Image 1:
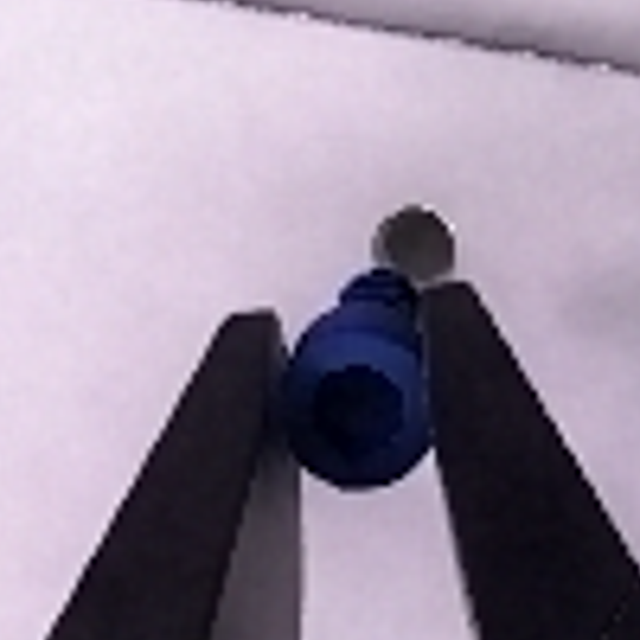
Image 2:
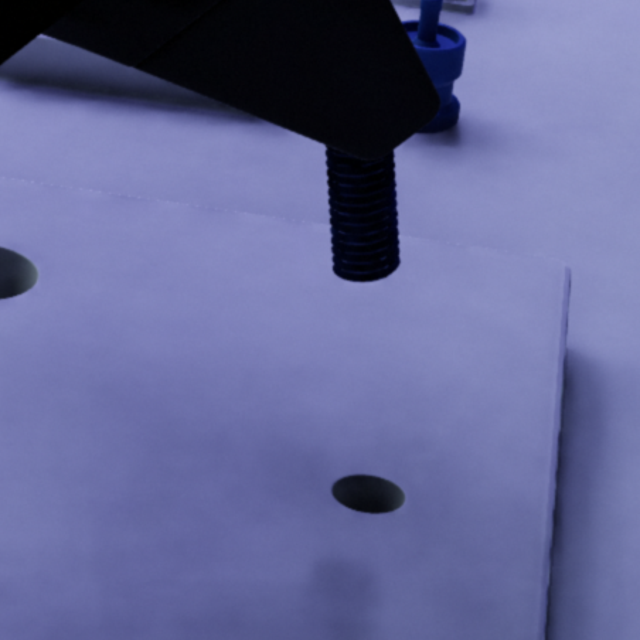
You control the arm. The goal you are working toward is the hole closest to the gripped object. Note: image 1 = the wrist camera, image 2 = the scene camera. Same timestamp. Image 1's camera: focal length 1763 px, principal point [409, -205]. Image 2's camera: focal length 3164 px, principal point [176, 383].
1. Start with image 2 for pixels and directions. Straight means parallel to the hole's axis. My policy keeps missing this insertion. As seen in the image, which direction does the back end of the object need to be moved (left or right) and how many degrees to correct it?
Right, 9.8 degrees
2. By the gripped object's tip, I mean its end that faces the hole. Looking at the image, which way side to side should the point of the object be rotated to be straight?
Left
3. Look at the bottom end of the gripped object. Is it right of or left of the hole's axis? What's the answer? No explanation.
Left
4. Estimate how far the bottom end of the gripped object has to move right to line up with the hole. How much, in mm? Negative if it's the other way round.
4
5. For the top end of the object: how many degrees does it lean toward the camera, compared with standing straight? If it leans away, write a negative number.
+3.1°
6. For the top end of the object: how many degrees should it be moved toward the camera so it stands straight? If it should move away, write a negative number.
-3.1°
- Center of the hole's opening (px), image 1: [413, 248]
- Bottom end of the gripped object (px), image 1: [380, 310]
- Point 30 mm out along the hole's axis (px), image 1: [391, 265]
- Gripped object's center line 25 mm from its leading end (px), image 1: [360, 396]
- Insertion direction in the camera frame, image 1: [0.07, 0.20, 0.98]
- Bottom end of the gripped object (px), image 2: [366, 266]
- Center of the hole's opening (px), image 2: [368, 493]
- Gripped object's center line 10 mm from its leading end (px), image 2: [362, 193]
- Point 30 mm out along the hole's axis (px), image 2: [399, 280]
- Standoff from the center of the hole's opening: 31 mm
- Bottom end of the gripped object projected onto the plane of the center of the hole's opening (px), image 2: [336, 487]
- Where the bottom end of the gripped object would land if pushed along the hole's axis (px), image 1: [405, 285]
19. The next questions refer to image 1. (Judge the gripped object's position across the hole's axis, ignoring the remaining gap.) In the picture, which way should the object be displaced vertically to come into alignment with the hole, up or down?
Up
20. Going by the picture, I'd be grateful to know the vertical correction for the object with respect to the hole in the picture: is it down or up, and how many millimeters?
Up, 4 mm
